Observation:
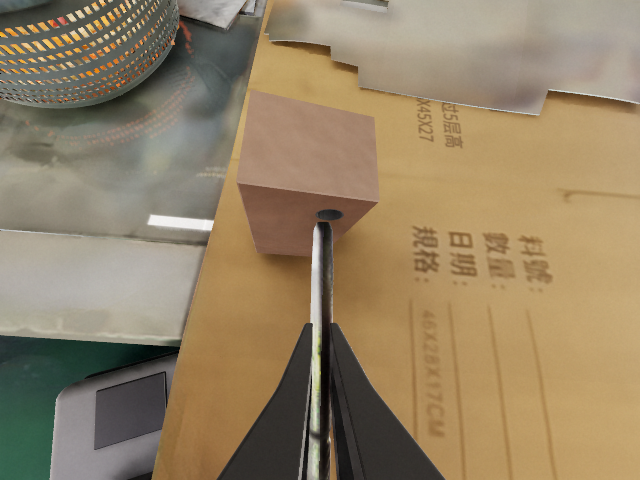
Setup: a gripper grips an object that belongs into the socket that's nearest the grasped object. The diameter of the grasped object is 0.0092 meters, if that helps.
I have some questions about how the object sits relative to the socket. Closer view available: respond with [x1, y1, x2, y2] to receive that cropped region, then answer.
[250, 170, 360, 280]
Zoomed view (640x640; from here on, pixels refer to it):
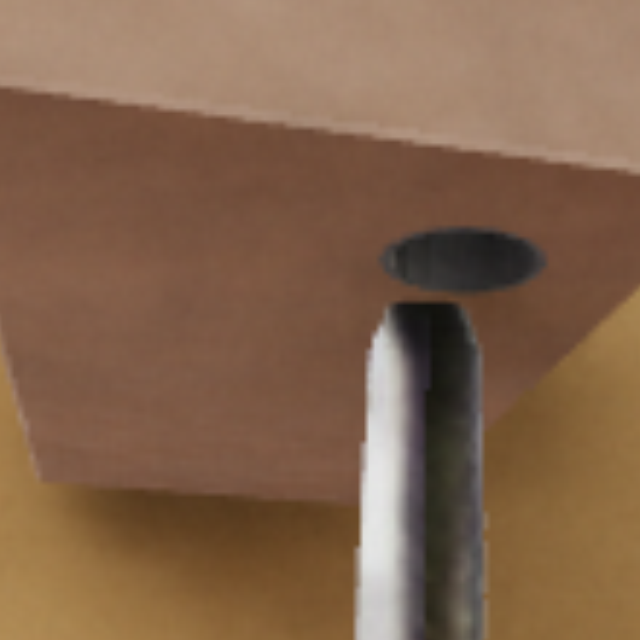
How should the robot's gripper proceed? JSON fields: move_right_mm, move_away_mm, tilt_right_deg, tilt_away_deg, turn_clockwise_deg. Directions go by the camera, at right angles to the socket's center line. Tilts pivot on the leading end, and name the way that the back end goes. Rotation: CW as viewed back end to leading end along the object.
{"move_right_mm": 2.6, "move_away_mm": -4.3, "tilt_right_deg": 0, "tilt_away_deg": -11, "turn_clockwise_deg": 0}
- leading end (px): (426, 301)
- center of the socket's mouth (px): (463, 262)
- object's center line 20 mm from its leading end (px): (422, 568)
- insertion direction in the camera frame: [0.02, -0.96, 0.29]
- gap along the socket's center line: 1.3 mm
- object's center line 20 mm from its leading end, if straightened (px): (421, 564)
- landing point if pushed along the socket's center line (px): (427, 285)
